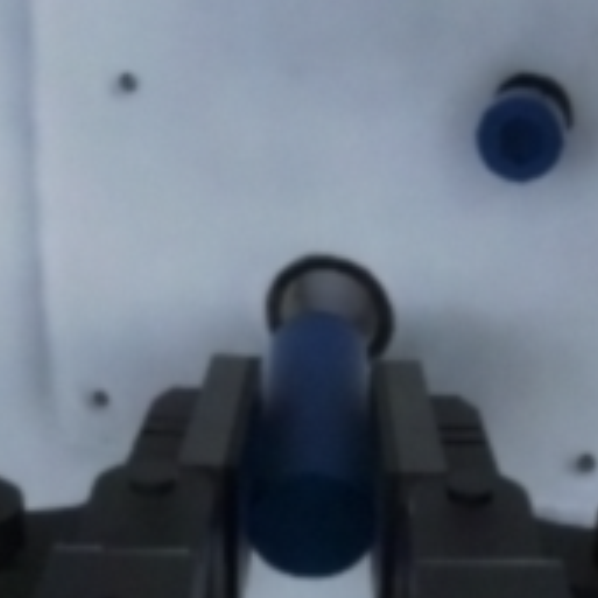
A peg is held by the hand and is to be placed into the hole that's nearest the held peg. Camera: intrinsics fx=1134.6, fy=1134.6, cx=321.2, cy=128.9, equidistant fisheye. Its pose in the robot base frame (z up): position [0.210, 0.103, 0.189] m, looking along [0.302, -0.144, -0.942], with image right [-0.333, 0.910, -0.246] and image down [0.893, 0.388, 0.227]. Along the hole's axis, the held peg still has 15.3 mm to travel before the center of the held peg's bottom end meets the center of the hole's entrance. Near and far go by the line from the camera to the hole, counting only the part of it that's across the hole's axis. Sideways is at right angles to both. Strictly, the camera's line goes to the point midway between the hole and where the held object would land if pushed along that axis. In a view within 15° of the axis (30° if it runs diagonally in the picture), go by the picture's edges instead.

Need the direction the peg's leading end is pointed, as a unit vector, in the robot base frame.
[0.07, -0.22, -0.97]

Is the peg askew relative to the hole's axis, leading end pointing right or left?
Left

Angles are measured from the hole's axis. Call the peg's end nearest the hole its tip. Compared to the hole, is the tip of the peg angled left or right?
Left.

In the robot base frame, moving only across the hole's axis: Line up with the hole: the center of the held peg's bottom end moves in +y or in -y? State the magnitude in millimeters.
1.9 mm -y

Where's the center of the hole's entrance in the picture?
(328, 316)

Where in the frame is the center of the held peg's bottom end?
(317, 354)

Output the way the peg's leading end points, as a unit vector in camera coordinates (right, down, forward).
[0.01, -0.25, 0.97]

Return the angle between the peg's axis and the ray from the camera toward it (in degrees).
26

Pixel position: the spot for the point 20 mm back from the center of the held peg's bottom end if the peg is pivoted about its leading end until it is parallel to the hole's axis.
(282, 411)
